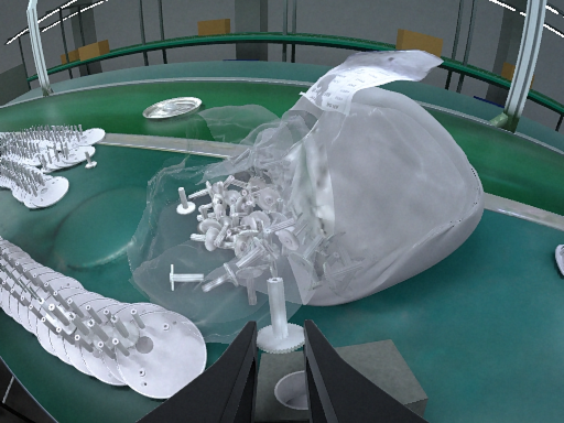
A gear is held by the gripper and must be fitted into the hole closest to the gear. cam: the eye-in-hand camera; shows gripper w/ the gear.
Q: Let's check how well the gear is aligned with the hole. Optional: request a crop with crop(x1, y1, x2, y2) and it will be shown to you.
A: crop(200, 213, 410, 423)
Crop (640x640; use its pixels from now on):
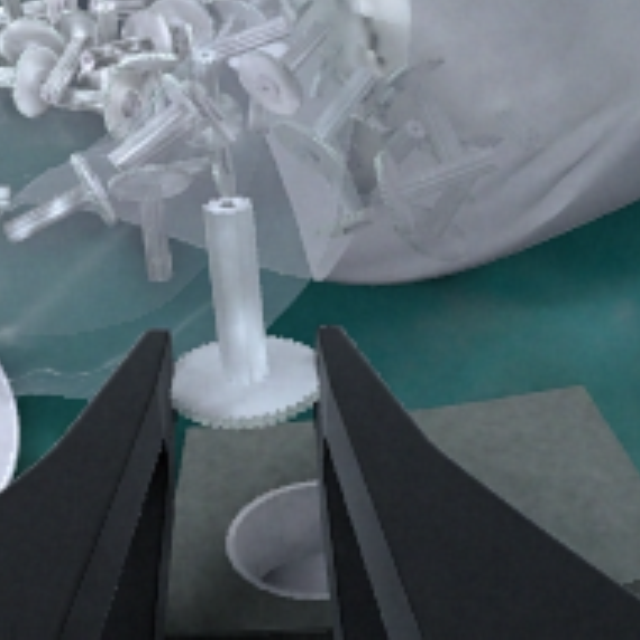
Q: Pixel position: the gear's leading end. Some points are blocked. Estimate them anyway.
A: (247, 392)
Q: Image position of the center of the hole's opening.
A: (319, 535)
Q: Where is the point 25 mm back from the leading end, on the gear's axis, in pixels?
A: (229, 222)
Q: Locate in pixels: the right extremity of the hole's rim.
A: (404, 525)
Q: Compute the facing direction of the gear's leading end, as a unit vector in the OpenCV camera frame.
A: [0.08, 0.99, 0.11]
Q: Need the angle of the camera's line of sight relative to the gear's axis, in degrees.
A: 56°
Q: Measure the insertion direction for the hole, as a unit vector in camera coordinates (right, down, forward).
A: [0.09, 0.99, 0.09]
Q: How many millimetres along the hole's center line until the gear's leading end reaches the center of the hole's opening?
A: 28.2 mm
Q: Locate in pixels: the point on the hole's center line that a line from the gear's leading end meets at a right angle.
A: (309, 384)
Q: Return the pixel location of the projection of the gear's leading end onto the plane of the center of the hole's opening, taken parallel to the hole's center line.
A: (264, 542)
